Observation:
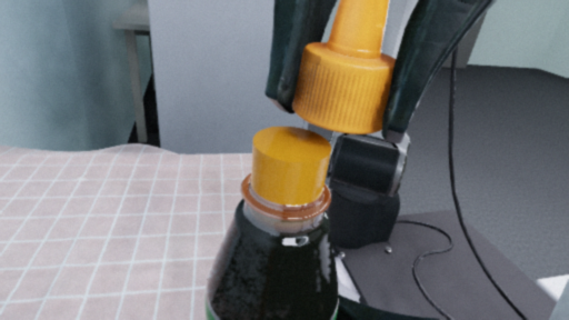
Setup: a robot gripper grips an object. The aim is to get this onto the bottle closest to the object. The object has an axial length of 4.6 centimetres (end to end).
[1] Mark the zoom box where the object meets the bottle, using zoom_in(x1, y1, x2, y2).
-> zoom_in(180, 0, 440, 260)
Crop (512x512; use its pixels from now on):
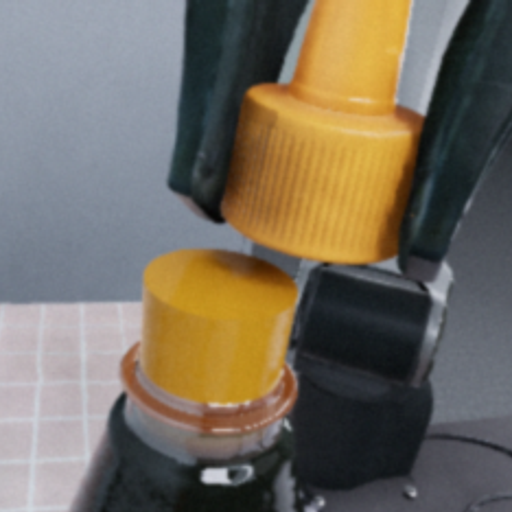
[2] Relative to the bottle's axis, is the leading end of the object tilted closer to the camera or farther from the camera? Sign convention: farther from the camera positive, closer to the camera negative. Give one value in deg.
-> 0
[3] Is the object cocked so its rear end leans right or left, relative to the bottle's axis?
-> Right
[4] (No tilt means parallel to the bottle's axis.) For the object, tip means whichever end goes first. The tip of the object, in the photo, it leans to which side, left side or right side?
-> left
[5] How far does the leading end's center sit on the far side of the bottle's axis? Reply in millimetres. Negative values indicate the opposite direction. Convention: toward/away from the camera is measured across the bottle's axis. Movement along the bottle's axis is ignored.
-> 10.4
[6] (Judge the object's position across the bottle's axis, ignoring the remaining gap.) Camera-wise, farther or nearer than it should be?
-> Farther
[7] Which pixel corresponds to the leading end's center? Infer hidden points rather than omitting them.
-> (312, 223)
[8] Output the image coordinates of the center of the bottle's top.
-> (221, 280)
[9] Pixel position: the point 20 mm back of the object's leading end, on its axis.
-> (340, 103)
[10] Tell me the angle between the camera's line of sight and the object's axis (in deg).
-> 70
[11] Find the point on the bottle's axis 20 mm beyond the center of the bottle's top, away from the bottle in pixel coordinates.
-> (237, 160)
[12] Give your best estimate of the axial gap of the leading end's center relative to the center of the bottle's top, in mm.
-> 8.2
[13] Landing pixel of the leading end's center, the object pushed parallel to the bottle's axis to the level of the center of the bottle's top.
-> (303, 267)
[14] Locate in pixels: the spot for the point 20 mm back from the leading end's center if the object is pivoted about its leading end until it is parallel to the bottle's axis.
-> (336, 103)
